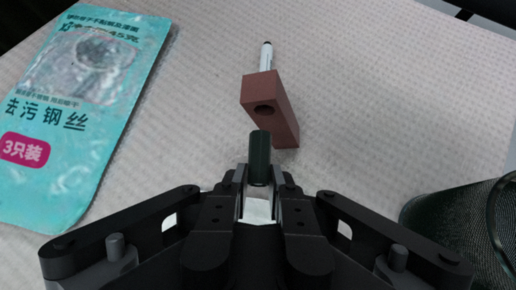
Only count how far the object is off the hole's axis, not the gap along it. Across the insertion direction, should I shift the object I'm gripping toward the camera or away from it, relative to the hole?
I should shift it away from the camera.
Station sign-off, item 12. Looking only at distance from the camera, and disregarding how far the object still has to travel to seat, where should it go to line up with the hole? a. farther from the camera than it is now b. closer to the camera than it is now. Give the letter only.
a
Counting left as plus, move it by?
-1.8 mm
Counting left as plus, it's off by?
1.8 mm
